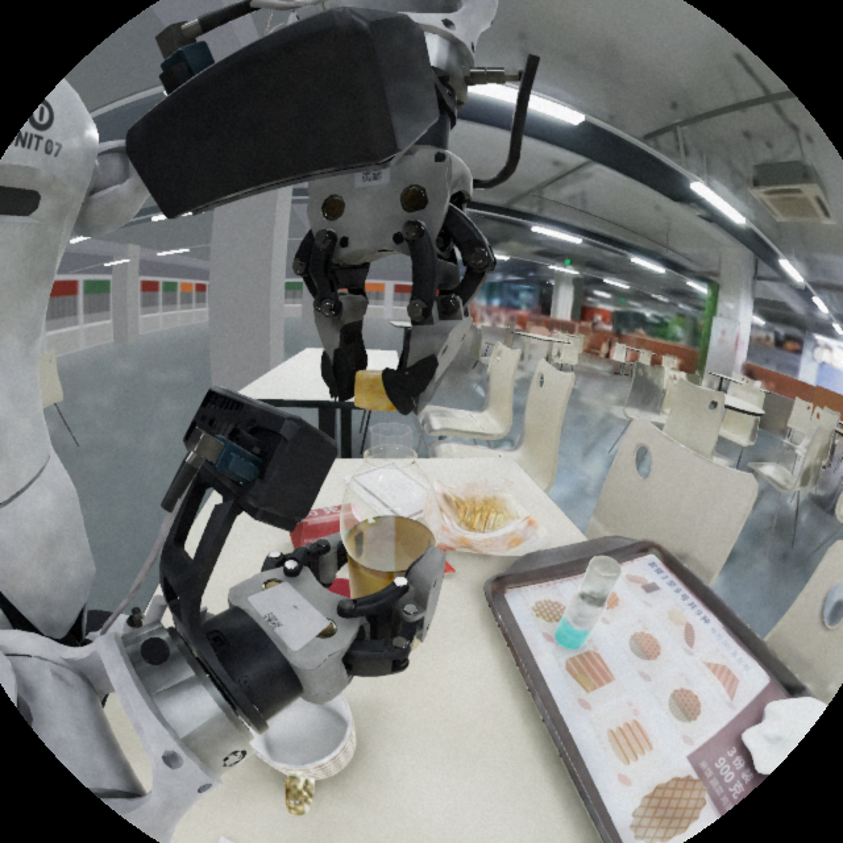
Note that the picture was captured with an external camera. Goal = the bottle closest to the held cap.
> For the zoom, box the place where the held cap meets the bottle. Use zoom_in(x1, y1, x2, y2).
zoom_in(310, 340, 450, 480)
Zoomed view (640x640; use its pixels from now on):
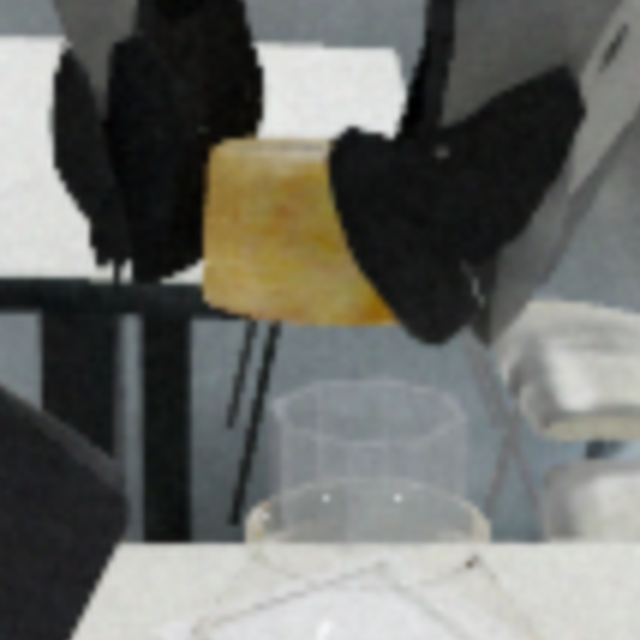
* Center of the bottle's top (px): [368, 409]
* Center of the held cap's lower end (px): [329, 299]
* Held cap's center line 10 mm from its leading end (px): [333, 211]
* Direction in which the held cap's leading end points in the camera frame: [-0.07, 0.97, 0.24]
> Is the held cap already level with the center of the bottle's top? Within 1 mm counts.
No
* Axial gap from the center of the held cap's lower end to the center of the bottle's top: 14.4 mm
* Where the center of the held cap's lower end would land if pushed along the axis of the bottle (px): [327, 418]
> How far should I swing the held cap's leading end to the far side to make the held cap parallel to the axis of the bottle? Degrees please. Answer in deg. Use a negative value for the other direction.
5
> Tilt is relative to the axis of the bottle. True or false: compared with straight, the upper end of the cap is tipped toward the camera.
False
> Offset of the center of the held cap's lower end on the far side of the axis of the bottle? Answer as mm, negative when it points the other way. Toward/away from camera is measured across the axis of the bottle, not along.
-3.0
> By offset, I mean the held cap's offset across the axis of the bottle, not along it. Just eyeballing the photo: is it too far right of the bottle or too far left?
It's too far left.
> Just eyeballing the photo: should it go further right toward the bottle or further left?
It should go further right.
